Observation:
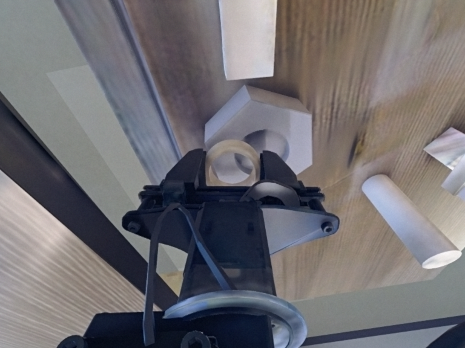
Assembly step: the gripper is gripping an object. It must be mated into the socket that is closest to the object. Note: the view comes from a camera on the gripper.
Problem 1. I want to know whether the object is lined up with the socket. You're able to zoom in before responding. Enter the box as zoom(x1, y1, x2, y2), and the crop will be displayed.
zoom(120, 20, 340, 240)
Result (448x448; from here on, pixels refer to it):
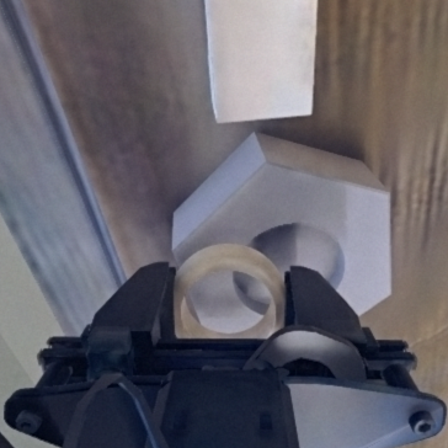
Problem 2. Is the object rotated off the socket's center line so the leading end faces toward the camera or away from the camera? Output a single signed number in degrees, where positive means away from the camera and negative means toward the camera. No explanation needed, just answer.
12
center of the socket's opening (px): (288, 274)
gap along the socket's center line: 8.4 mm
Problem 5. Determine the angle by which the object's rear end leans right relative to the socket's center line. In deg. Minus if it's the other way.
-2
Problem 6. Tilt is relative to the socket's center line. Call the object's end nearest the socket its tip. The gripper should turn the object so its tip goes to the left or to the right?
So the tip goes to the left.
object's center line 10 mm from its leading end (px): (228, 307)
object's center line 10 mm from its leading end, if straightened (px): (230, 312)
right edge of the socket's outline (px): (345, 261)
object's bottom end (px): (228, 295)
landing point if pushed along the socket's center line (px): (226, 282)
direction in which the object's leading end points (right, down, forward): [0.00, -0.47, 0.88]
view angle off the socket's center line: 36 degrees
